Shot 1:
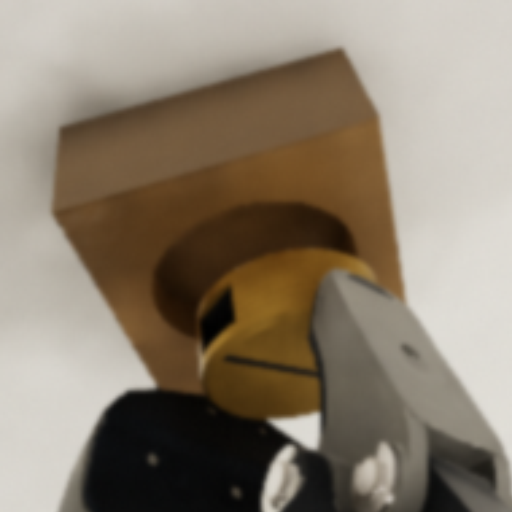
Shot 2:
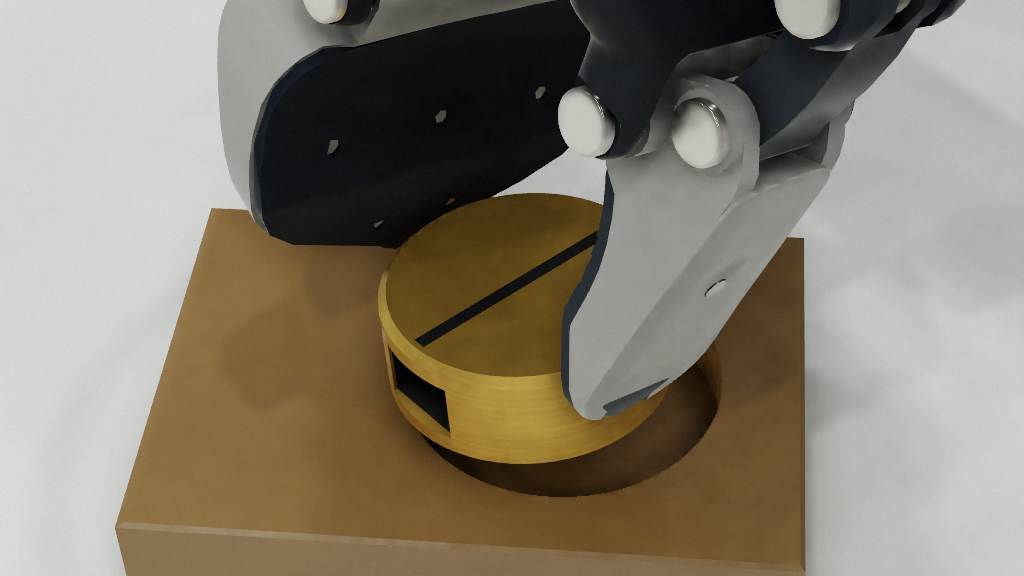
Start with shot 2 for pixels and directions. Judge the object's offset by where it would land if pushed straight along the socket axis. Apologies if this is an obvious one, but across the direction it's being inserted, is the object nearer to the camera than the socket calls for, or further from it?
nearer
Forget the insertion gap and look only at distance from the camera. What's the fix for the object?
Move it away from the camera.
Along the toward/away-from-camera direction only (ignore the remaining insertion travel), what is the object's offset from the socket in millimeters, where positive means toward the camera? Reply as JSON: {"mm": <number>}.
{"mm": 4.5}
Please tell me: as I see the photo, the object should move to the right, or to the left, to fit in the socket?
To the right
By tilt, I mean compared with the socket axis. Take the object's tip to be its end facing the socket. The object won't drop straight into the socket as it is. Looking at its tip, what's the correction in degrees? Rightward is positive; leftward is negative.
-3°
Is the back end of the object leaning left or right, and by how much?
Left, 3°
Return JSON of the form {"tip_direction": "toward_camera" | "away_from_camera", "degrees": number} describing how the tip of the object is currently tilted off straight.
{"tip_direction": "toward_camera", "degrees": 3}
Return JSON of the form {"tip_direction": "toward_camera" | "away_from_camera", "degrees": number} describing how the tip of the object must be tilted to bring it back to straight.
{"tip_direction": "away_from_camera", "degrees": 3}
